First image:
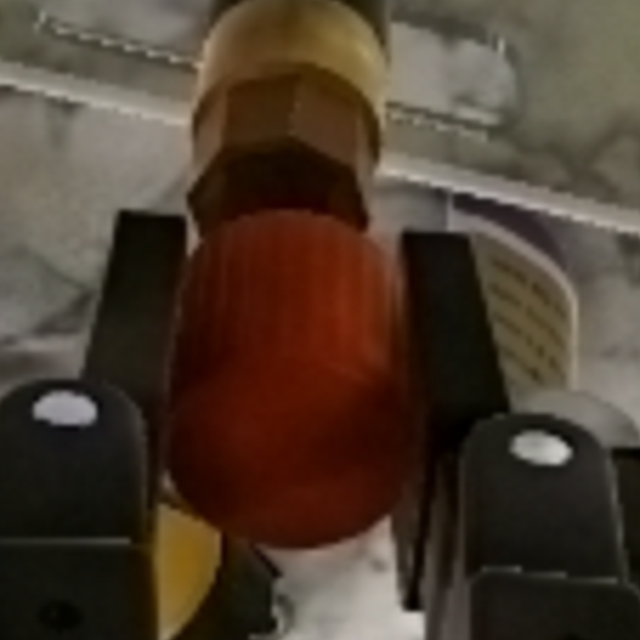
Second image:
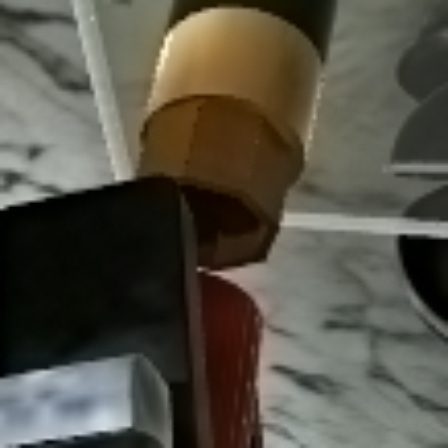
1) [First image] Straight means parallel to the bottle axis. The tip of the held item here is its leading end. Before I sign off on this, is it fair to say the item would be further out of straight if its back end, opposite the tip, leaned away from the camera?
No

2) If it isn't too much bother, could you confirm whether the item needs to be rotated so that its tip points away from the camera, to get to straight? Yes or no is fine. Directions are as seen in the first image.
No

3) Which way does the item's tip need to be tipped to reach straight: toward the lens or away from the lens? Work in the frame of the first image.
Toward the lens, by 8°.

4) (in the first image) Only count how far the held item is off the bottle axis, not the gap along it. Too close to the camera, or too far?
Too far.

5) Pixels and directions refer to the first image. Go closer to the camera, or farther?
Closer.

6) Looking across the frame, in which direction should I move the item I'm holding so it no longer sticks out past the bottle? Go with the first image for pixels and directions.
To the left.

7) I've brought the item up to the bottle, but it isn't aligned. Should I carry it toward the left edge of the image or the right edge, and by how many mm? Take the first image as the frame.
The left edge, 2.3 mm
